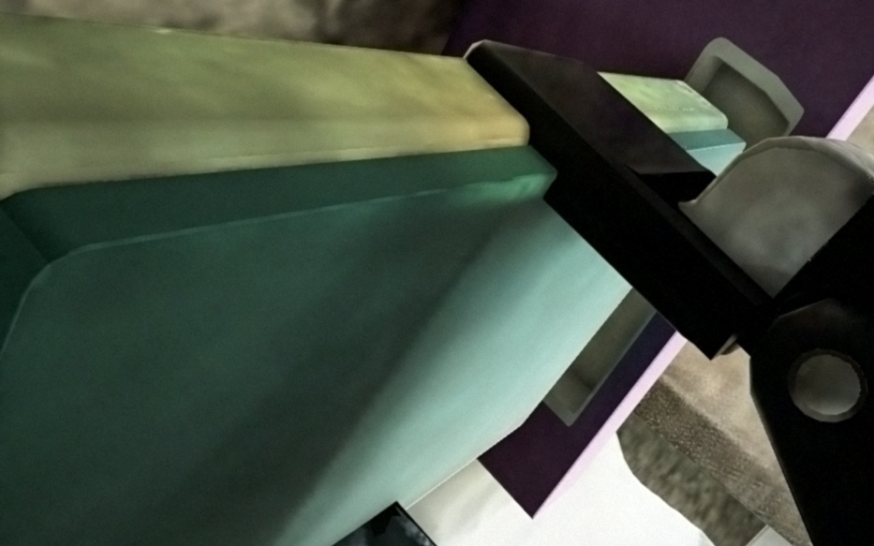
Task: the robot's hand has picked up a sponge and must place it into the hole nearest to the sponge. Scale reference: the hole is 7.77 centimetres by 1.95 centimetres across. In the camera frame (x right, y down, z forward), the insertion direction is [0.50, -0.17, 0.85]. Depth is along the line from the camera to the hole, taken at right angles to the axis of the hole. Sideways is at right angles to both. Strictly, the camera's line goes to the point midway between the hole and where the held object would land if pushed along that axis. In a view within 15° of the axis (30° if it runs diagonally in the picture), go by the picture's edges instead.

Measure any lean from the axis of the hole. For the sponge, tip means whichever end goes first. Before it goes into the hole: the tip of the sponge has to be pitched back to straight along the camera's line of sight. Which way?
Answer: Toward the lens
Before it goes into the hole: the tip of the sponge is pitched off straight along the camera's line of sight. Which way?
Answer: Away from the lens
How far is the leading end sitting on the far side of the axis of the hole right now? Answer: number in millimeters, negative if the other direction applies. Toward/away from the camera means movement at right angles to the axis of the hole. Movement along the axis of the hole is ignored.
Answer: 5
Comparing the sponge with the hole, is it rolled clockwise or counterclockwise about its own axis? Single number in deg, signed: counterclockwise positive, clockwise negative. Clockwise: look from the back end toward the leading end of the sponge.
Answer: -2
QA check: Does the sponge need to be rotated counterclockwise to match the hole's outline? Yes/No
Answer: Yes
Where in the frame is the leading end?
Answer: [595, 266]
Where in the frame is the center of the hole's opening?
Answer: [635, 249]
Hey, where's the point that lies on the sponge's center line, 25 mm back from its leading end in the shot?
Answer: [530, 294]
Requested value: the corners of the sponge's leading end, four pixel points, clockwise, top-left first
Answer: [680, 79], [753, 139], [523, 425], [467, 369]
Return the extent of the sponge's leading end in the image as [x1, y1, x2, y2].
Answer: [467, 79, 753, 425]
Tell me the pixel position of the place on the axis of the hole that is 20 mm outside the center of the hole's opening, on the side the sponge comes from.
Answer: [581, 272]
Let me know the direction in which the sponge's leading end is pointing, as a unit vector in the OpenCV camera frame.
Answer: [0.41, -0.14, 0.90]
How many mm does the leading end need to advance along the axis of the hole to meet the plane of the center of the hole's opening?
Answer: 7 mm
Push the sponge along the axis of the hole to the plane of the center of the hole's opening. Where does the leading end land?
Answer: [613, 258]
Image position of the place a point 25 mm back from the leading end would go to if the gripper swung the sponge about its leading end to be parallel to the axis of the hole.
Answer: [516, 298]
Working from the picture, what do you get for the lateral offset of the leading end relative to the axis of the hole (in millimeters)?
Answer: 5
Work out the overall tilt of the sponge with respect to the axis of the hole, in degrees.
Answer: 7
